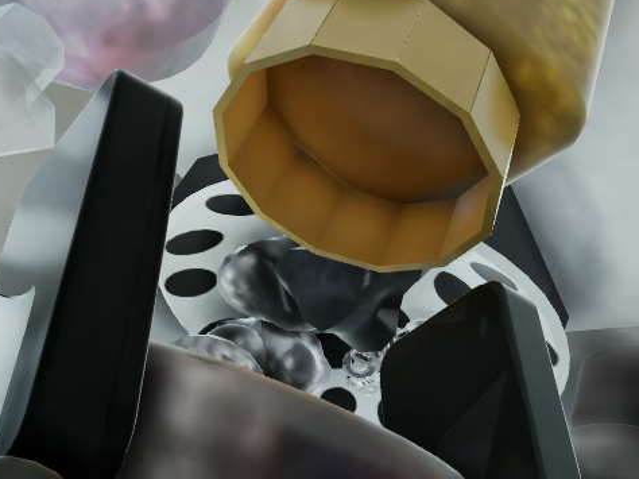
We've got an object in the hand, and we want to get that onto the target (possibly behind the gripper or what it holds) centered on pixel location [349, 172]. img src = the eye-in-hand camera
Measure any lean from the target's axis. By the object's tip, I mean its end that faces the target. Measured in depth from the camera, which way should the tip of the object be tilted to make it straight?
Away from the camera
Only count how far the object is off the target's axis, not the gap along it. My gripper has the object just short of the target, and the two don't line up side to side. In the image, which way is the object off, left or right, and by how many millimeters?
Right, 2.6 mm
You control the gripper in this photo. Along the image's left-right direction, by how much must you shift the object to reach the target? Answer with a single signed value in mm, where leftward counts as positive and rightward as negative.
+2.6 mm
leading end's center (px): (266, 415)
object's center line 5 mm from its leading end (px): (248, 465)
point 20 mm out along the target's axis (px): (293, 293)
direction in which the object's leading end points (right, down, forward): [0.32, -0.84, 0.44]
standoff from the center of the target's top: 34.2 mm
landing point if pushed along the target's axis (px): (367, 181)
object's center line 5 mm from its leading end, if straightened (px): (246, 461)
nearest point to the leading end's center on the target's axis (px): (242, 403)
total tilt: 16.5°
